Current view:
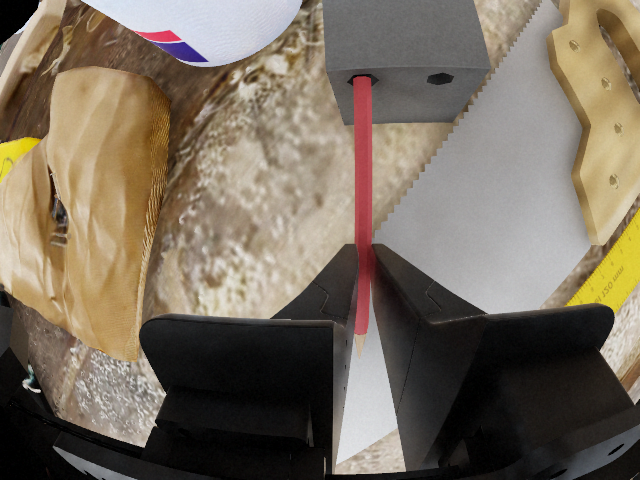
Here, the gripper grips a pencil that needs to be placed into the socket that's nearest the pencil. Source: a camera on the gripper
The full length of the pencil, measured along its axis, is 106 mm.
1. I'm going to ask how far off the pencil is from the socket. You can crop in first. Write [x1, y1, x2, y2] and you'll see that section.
[290, 40, 430, 180]
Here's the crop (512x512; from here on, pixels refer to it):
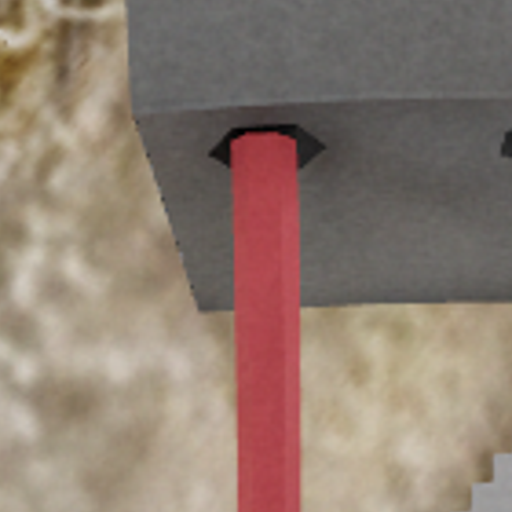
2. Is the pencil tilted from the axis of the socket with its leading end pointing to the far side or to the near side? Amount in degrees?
near side, 11°
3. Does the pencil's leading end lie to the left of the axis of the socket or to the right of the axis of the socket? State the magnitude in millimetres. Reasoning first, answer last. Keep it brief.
Leading end at (263, 140), socket at (267, 150)
Gap along the axis ≈ 0.6 mm
Pushed straight in, it lands at (263, 135)
Its miss has a component of 2.6 px left
Scale that way ≈ 10.63 px/mm
Offset = 2.6 / 10.63 = 0.2 mm
Answer: left, 0.2 mm
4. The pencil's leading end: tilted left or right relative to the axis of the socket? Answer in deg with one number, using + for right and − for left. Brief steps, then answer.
Leading end at (263, 140)
30 mm back along its center line: (268, 456)
If it were straight, that would be at (285, 450)
The difference has a component of 17.1 px left
At about 11.14 px/mm, that's 17.1 / 11.14 = 1.5 mm
Its tail end leans asin(1.5 / 30) = 3° that way, so its leading end points right
Answer: +3
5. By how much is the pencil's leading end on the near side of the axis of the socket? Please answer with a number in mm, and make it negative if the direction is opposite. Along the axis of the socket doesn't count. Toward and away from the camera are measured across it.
+3.3
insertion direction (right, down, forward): [-0.04, -1.00, -0.04]
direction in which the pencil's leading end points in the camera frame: [-0.01, -0.97, -0.23]
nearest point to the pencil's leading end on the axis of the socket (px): (267, 155)
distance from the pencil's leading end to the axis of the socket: 3.3 mm
